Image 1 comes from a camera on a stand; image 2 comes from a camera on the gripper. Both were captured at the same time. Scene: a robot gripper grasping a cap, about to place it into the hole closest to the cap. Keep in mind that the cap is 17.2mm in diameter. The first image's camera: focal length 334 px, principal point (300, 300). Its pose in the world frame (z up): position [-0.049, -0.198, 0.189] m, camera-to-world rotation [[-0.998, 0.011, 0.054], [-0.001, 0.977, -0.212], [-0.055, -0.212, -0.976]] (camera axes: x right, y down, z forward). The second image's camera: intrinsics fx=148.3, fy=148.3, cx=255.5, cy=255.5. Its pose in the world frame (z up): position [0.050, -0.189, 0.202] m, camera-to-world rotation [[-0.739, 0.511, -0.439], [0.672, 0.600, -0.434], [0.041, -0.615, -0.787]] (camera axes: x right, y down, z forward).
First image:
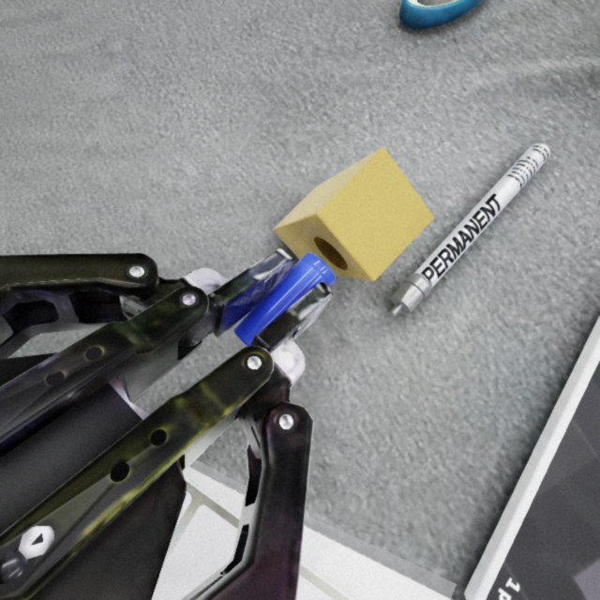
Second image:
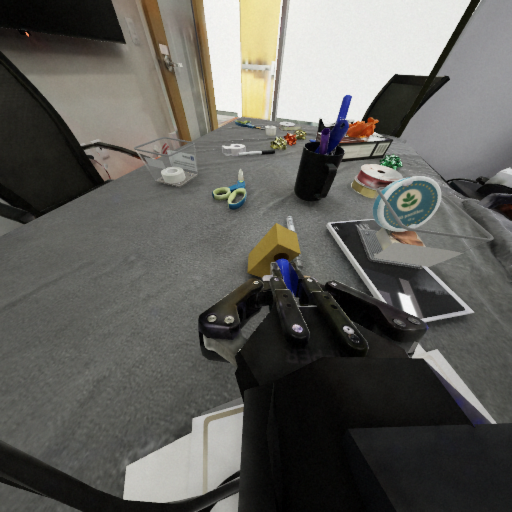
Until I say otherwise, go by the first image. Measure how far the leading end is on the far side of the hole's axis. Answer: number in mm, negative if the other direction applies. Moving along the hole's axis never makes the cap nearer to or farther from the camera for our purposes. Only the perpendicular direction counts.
1.8
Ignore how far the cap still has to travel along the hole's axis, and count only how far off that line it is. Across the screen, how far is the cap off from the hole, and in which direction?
0.8 mm to the right
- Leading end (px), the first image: (321, 265)
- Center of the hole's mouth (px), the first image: (330, 253)
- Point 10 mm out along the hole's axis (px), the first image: (314, 270)
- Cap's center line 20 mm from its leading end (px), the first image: (289, 299)
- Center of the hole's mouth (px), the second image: (281, 257)
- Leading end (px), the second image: (281, 262)
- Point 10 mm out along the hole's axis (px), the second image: (281, 264)
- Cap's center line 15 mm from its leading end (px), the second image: (282, 272)
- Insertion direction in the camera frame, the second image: [0.03, -0.79, 0.62]
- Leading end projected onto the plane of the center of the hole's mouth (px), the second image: (281, 258)
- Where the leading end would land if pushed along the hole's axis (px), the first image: (331, 255)
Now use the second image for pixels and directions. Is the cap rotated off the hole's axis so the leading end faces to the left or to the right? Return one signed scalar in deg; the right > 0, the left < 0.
-1
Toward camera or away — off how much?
1.9 mm away from the camera.
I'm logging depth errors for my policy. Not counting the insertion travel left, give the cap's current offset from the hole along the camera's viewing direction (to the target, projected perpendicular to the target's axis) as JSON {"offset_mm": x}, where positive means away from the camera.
{"offset_mm": 1.9}
